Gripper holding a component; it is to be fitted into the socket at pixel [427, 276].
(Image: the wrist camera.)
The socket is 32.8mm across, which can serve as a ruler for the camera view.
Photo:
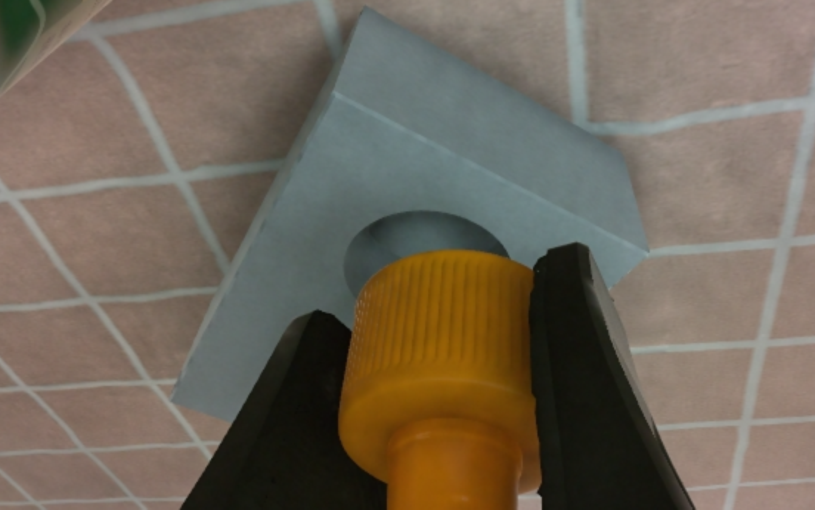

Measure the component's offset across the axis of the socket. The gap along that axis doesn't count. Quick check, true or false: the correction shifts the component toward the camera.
False
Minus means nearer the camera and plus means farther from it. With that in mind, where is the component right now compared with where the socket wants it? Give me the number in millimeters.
-16 mm
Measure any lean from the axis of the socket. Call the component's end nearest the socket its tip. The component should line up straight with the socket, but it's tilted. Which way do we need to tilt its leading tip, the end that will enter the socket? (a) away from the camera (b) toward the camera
a
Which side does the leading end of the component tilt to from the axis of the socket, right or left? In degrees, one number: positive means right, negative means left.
1
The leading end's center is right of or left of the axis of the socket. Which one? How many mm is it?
right, 6 mm
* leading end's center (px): (461, 322)
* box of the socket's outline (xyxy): [343, 210, 513, 331]
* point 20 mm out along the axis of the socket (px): (419, 361)
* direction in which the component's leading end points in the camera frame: [0.09, -0.67, 0.74]
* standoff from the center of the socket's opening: 25 mm
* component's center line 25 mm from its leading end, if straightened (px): (454, 488)
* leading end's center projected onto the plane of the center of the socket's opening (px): (466, 213)
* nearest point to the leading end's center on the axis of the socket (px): (416, 385)
